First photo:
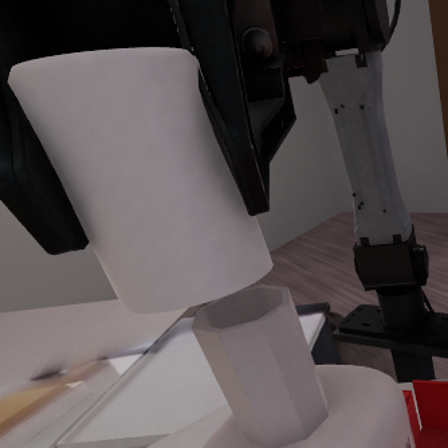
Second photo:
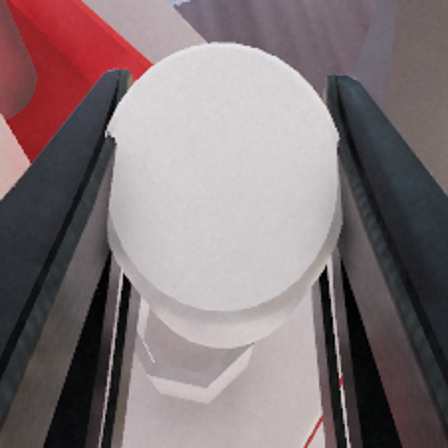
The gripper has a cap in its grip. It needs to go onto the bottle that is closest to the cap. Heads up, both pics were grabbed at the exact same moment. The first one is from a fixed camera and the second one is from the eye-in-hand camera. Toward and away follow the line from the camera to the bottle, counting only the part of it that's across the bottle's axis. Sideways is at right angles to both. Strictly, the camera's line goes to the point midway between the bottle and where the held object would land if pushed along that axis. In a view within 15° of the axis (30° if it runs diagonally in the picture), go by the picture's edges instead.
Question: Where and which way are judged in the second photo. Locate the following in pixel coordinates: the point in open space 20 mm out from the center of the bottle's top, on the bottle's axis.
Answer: [186, 262]
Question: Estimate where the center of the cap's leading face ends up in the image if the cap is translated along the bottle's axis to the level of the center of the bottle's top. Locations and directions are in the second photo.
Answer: [222, 241]
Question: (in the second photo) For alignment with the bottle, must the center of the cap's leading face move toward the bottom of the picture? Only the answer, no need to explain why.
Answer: Yes
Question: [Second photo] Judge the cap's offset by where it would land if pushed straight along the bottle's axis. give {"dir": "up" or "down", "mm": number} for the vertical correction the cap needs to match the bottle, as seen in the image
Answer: {"dir": "down", "mm": 6}
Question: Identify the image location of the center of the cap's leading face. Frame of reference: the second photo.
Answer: [222, 226]
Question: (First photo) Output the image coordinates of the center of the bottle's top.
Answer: [242, 306]
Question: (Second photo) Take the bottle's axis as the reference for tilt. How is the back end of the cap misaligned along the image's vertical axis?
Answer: Tilted down
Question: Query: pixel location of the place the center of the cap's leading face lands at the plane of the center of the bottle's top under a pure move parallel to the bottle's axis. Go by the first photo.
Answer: [221, 325]
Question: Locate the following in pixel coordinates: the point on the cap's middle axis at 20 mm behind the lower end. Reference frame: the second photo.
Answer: [222, 197]
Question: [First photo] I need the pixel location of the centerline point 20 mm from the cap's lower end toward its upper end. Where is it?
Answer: [154, 171]
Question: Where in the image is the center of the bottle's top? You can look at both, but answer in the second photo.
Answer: [190, 291]
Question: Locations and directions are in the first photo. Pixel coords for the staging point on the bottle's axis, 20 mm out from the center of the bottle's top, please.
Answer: [204, 215]
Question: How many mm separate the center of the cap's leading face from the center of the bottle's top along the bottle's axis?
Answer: 10 mm
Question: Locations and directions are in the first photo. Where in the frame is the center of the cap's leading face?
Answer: [201, 281]
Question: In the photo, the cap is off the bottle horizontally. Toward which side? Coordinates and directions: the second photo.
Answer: The right side
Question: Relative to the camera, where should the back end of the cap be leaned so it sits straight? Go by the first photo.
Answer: Toward the camera
